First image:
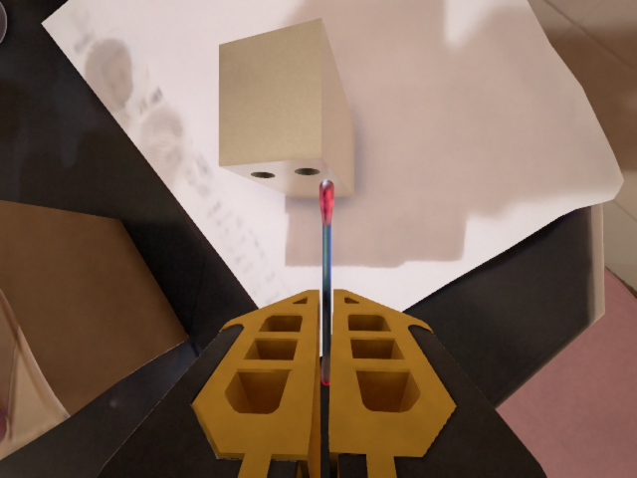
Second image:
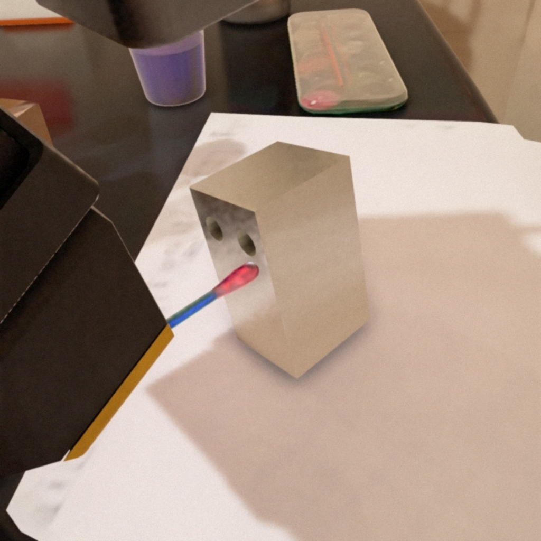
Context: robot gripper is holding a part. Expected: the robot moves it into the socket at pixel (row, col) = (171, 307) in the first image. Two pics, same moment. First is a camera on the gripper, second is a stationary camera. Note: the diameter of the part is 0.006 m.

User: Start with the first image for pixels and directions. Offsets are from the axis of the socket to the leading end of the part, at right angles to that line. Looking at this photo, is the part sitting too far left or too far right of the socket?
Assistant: It's sitting too far right.

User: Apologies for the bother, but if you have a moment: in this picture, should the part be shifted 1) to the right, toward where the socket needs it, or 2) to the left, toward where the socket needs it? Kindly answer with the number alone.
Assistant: 2

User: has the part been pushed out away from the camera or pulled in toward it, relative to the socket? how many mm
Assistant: pushed out away from the camera, 3.8 mm

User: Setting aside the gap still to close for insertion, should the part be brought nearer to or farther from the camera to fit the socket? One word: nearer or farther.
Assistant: nearer
